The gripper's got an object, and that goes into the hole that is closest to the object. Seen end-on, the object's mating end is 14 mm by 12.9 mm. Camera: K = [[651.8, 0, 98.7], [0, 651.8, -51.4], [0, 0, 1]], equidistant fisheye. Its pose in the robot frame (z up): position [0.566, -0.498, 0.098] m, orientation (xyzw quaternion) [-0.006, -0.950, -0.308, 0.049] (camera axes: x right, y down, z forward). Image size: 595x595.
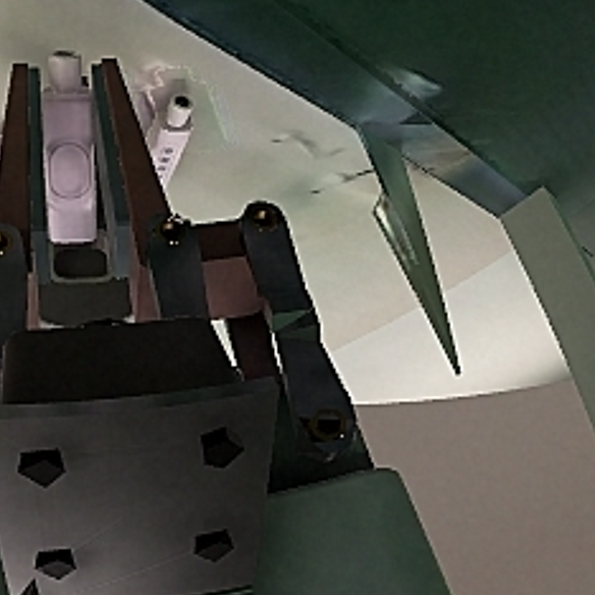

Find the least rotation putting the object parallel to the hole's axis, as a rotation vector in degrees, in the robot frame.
[-29, 0, 0]
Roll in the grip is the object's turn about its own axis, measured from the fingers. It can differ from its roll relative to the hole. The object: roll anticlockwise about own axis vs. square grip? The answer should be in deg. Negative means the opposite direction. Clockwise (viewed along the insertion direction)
-3
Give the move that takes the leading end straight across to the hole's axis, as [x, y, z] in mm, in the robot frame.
[-1.9, 0.0, 5.7]
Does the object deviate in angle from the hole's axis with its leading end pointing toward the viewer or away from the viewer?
Toward
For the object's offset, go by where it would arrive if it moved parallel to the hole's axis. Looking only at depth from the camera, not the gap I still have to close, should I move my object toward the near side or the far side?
Toward the near side.
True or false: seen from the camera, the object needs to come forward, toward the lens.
True
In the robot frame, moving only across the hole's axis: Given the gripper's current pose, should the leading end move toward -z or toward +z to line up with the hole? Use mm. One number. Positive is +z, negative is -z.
5.7
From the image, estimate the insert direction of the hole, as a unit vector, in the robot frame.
[0.00, 1.00, 0.00]
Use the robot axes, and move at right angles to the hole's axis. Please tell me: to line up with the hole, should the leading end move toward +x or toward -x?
-x
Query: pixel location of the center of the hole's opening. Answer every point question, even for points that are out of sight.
(81, 255)
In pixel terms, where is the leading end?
(73, 232)
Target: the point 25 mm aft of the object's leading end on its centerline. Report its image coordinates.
(69, 159)
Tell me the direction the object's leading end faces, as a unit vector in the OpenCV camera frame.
[0.03, 0.99, 0.12]
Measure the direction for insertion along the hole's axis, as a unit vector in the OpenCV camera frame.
[-0.02, 0.81, 0.59]
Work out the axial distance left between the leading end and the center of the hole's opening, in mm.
4.7 mm
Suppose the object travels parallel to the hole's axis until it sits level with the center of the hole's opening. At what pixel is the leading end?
(73, 240)
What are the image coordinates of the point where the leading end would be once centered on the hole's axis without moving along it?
(81, 248)
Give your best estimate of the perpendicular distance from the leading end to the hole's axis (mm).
6.0 mm
